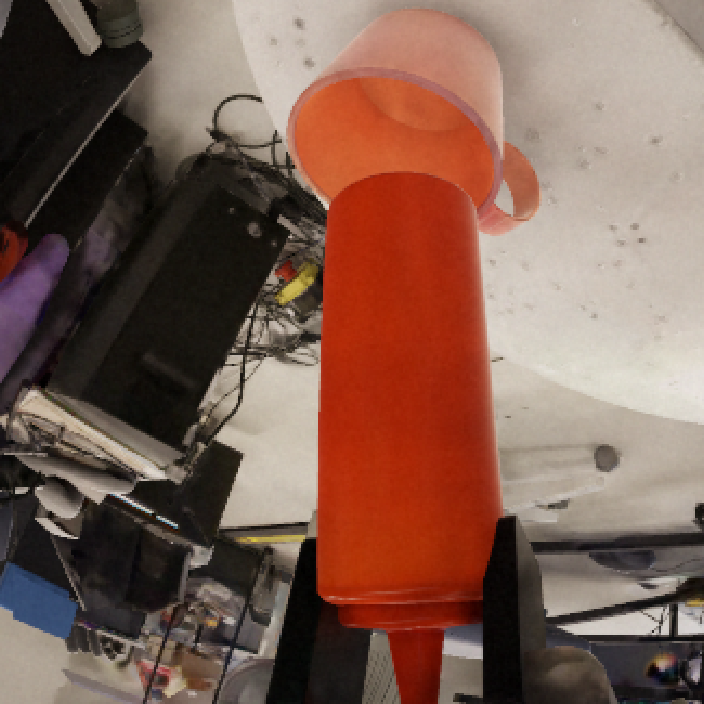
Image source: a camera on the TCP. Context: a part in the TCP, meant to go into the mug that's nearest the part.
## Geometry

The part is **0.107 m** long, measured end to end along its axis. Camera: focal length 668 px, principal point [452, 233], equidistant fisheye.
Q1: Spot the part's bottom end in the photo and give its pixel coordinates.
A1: [401, 209]
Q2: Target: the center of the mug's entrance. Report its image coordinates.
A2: [390, 162]
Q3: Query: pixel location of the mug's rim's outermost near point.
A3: [417, 86]
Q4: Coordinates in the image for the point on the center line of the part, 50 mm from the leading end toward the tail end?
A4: [407, 423]
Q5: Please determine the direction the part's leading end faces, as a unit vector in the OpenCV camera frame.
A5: [-0.06, -0.84, 0.53]
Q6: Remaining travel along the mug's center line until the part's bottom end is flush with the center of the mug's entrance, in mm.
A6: 19 mm
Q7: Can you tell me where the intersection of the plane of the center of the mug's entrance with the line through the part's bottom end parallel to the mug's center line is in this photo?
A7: [421, 152]
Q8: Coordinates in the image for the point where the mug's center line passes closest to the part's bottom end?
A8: [369, 218]
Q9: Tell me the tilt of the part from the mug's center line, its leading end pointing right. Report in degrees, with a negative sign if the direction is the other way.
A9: -16
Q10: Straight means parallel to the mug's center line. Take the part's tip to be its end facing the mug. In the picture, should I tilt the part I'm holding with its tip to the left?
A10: No
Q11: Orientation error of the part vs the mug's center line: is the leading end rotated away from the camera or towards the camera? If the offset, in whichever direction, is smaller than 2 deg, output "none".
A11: Towards
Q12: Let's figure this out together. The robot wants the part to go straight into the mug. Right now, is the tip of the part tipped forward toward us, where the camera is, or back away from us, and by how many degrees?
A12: Forward toward us, 3 degrees.
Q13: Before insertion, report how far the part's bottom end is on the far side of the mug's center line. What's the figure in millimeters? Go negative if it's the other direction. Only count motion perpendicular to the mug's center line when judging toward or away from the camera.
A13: -7
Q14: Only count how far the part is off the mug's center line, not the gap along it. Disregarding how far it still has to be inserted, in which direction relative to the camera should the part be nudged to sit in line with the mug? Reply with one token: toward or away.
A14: away
